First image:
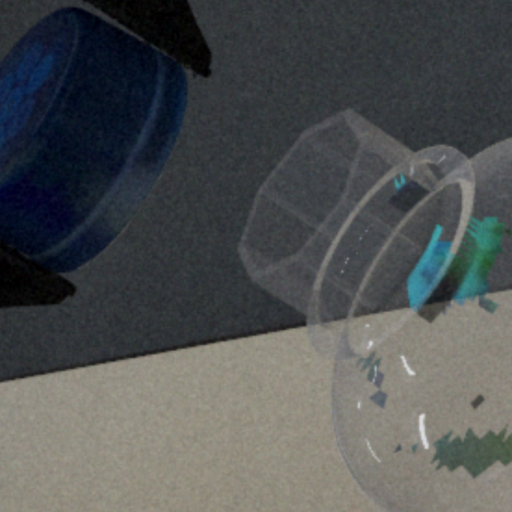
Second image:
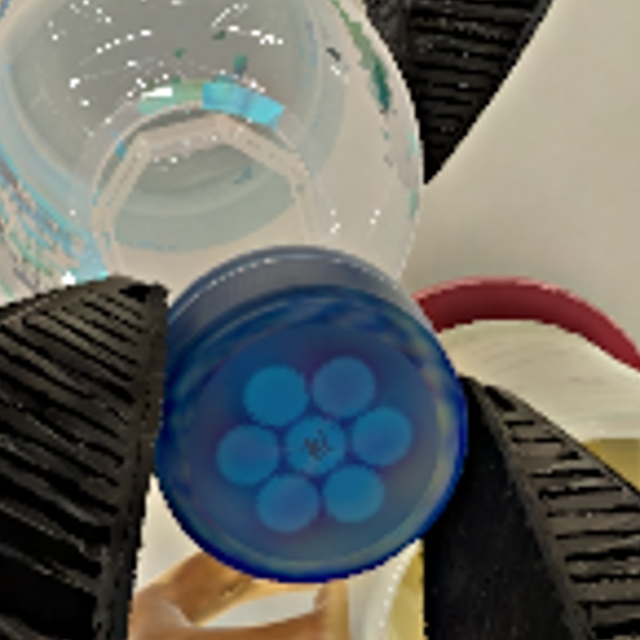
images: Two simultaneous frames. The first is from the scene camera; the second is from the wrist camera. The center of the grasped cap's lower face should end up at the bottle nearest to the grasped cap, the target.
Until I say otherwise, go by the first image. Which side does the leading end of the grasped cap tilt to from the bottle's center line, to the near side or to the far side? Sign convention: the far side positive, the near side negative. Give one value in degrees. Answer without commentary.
-1
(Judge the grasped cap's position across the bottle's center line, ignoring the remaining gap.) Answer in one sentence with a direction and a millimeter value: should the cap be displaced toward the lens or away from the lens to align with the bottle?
It should be displaced 8.4 mm toward the lens.
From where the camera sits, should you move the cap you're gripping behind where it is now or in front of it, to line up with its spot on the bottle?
In front
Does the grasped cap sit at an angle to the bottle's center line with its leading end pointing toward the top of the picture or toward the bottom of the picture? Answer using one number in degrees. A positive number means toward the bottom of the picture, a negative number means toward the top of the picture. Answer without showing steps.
-2
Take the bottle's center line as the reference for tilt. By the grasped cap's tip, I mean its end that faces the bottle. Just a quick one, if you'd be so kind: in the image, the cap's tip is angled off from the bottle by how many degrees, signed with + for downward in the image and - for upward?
-2°
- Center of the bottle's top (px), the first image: (301, 193)
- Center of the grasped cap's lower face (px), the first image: (117, 167)
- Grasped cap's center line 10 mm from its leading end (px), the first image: (53, 129)
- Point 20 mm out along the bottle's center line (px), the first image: (180, 113)
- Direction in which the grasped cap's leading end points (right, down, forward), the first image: [0.77, 0.49, 0.42]
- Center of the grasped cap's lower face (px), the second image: (292, 390)
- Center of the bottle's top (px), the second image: (212, 243)
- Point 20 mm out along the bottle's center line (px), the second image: (223, 285)
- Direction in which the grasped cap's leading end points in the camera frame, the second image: [-0.23, -0.33, 0.92]
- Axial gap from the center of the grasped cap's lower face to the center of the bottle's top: 19.8 mm
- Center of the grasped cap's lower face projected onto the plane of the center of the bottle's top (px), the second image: (275, 340)
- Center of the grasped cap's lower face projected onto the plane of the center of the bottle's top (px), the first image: (236, 245)
